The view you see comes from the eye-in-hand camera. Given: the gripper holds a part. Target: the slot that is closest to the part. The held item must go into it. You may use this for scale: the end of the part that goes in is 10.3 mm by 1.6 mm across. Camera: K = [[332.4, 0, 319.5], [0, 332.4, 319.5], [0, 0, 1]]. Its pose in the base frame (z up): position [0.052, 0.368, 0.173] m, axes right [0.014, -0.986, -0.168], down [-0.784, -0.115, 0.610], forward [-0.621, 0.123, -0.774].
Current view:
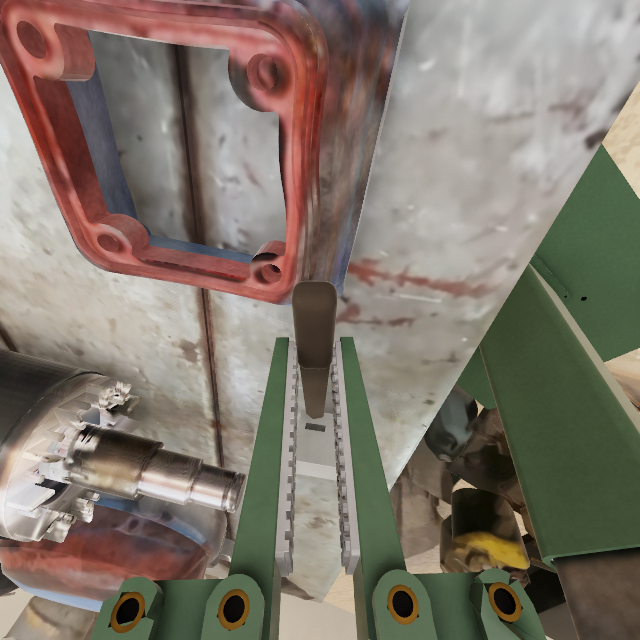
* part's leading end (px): [314, 418]
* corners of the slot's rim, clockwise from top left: [306, 422], [325, 425], [324, 432], [304, 428]
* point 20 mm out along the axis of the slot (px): [314, 414]
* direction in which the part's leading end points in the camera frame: [-0.01, 0.56, 0.83]
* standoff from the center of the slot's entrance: 14 mm
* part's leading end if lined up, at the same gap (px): [314, 418]
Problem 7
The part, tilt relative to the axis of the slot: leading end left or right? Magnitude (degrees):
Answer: 2° left
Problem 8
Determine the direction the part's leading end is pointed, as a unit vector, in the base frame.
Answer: [-0.95, 0.05, -0.30]
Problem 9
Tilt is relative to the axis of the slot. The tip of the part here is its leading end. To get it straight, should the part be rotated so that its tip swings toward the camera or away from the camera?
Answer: Toward the camera
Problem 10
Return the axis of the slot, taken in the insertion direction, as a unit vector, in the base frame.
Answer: [-0.97, 0.00, -0.23]
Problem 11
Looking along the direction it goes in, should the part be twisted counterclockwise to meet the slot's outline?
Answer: No.
